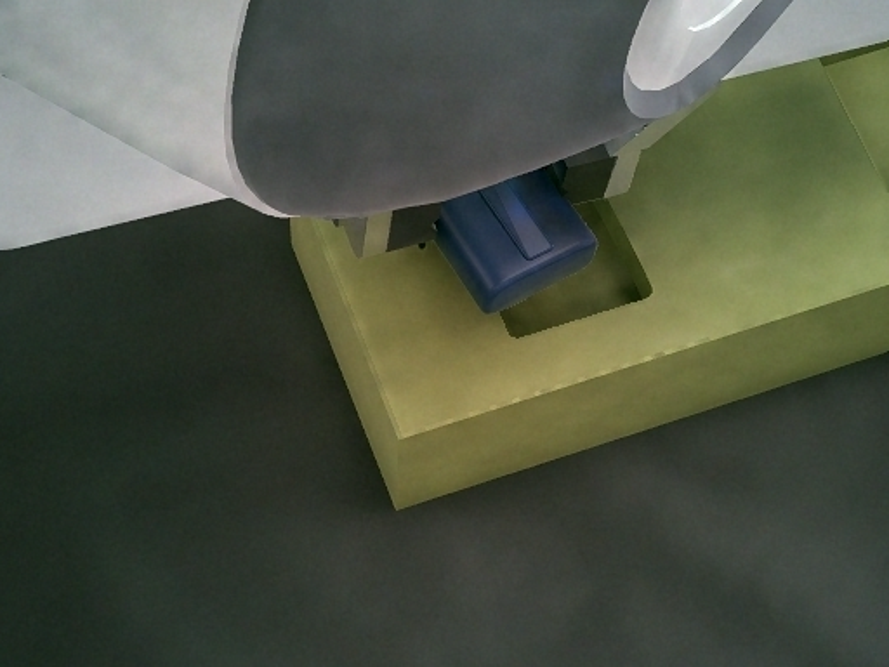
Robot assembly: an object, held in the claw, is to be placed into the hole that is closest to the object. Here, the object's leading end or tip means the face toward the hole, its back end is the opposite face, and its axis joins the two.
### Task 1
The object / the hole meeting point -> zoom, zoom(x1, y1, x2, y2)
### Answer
zoom(230, 30, 770, 570)
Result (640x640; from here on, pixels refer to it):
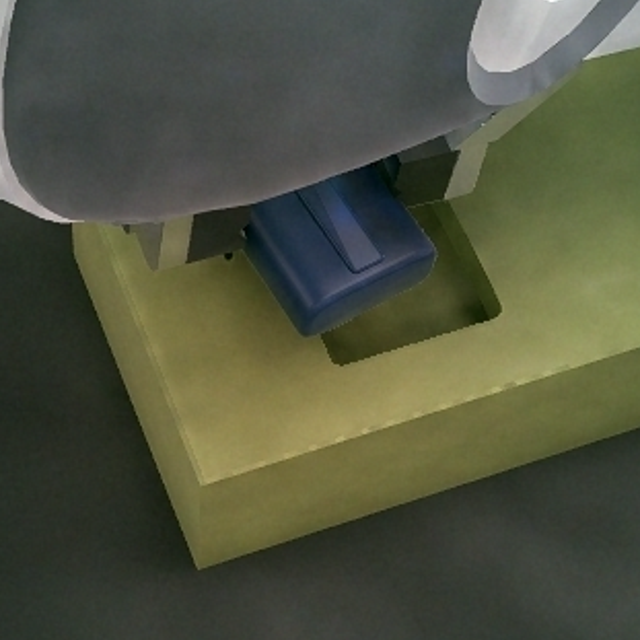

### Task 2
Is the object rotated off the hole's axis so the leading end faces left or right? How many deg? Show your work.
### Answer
Leading end at [301, 222]
10 mm back along its center line: [310, 189]
If it were straight, that would be at [304, 188]
The difference has a component of 5.6 px right
At about 6.49 px/mm, that's 5.6 / 6.49 = 0.9 mm
Its back end leans asin(0.9 / 10) = 5° that way, so its leading end points left
=> Left, 5 degrees

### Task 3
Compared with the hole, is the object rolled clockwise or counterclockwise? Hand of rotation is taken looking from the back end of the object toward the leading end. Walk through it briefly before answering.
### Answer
Across its leading end, its midline runs from [239, 131] to [366, 315]
Matched to the hole, that would run from [260, 124] to [344, 323]
So it's rolled about 12° counterclockwise
=> Counterclockwise

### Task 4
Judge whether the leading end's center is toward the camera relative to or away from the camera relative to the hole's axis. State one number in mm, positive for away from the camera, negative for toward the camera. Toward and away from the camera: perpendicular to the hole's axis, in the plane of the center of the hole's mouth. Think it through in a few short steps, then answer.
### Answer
Leading end at [301, 222], hole at [371, 232]
Gap along the axis ≈ 5.6 mm
Pushed straight in, it lands at [300, 240]
Its miss has a component of 16.1 px toward the camera
Scale that way ≈ 5.35 px/mm
Offset = 16.1 / 5.35 = 3.0 mm
=> -3.0

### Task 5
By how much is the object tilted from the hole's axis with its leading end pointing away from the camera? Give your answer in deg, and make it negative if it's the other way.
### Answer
1

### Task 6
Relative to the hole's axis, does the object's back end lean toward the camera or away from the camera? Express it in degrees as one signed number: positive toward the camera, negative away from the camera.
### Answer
1

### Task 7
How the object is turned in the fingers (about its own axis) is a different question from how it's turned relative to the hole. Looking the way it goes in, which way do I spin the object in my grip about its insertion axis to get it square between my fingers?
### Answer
Clockwise

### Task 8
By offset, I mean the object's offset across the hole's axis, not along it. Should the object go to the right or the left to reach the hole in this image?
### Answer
The right

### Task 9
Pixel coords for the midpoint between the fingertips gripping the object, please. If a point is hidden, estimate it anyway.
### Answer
[294, 196]

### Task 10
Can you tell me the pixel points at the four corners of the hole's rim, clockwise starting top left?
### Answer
[241, 152], [406, 104], [505, 314], [334, 368]

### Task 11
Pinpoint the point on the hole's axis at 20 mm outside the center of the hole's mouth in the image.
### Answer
[380, 164]

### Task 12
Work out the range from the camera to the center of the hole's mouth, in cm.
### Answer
43.5 cm

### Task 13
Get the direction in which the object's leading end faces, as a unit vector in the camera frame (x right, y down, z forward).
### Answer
[-0.12, 0.46, 0.88]

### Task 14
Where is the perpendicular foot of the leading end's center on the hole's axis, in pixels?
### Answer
[373, 213]
